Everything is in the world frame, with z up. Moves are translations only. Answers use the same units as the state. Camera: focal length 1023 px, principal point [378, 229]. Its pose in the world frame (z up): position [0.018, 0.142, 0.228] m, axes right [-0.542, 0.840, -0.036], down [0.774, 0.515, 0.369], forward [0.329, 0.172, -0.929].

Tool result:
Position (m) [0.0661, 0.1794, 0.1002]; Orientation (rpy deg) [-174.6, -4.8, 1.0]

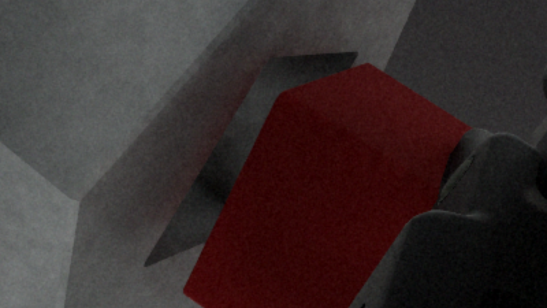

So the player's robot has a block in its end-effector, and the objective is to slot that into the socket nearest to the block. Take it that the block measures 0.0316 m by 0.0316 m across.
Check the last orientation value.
[-174.6, -4.8, 1.0]
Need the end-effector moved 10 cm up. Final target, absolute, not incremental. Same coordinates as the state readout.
[0.0661, 0.1794, 0.2002]
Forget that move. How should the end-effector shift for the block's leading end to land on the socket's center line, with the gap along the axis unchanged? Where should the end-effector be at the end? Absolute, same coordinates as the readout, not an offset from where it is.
[0.0673, 0.1807, 0.0964]
